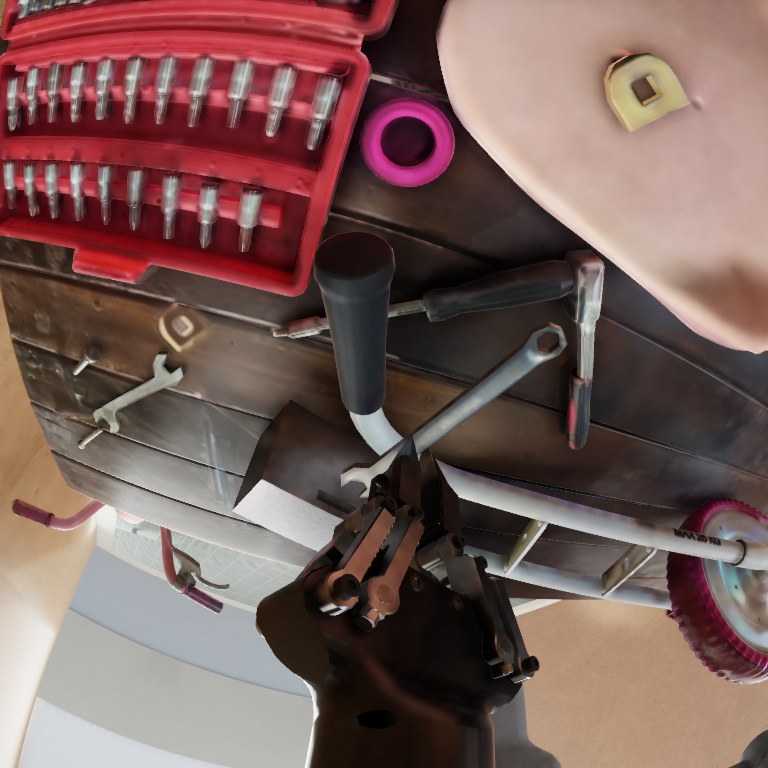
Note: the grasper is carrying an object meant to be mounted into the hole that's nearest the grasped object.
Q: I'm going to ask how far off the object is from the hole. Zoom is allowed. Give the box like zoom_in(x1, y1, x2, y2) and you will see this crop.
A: zoom_in(300, 370, 490, 560)
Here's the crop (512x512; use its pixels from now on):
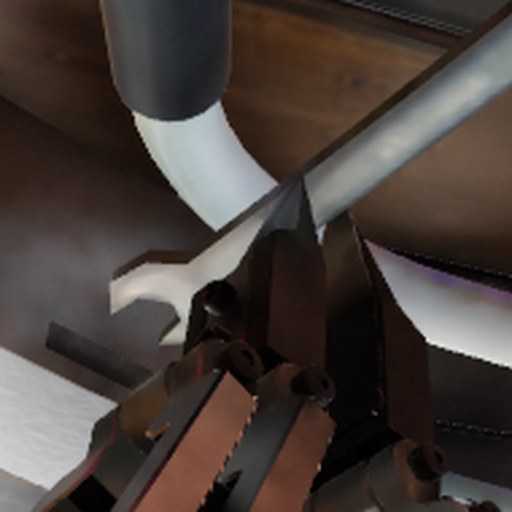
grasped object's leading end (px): (135, 323)
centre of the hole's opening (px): (100, 360)
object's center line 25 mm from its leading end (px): (206, 273)
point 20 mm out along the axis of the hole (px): (150, 322)
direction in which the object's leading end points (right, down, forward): [-0.65, 0.58, 0.50]
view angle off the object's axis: 46°
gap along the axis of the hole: 14 mm
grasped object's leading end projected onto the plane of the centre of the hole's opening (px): (100, 350)
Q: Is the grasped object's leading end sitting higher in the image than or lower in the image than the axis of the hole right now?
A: higher
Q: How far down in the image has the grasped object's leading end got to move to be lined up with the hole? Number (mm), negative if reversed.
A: 2
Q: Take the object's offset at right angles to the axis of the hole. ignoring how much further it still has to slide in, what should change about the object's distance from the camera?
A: make it closer
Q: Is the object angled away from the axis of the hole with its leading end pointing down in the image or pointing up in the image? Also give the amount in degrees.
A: 2° up
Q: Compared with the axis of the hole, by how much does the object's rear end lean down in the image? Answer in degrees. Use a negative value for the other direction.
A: 2
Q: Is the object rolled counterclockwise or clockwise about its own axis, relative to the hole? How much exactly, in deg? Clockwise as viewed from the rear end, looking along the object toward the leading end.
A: 7° clockwise
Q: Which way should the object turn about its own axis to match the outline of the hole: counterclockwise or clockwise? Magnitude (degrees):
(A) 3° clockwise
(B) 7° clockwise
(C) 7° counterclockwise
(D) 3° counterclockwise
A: C
